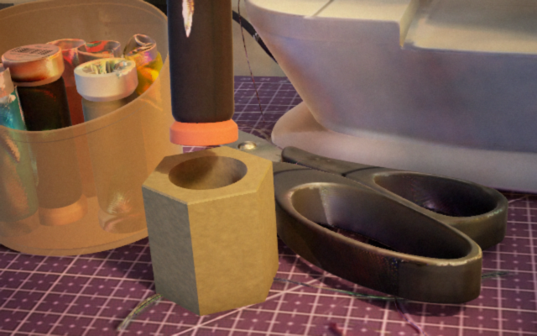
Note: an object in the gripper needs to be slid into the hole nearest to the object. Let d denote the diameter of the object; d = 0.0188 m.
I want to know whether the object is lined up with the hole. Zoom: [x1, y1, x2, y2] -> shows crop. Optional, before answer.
[40, 0, 370, 330]
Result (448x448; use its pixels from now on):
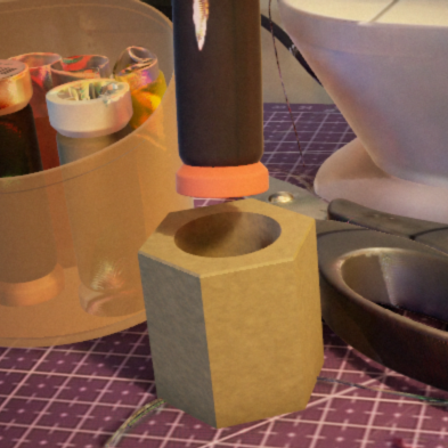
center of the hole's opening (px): (227, 233)
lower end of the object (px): (222, 190)
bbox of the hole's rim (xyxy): [173, 211, 281, 257]
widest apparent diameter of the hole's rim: 108 px
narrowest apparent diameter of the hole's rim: 45 px
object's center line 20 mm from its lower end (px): (219, 91)
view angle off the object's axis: 81°
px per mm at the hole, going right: 4.8
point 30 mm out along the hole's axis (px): (213, 95)
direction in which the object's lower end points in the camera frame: [0.02, 0.98, 0.19]
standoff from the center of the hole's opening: 10 mm
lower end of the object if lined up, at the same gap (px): (223, 191)
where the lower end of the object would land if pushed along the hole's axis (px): (226, 233)
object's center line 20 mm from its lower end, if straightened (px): (213, 96)
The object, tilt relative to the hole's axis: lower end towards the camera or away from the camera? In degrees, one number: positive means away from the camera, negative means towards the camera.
-13
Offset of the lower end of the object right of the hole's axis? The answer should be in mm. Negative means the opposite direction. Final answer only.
0
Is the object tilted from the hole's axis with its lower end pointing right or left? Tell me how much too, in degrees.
4° left
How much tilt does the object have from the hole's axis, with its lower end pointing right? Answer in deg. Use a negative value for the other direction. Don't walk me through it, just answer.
-4
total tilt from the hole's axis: 14°
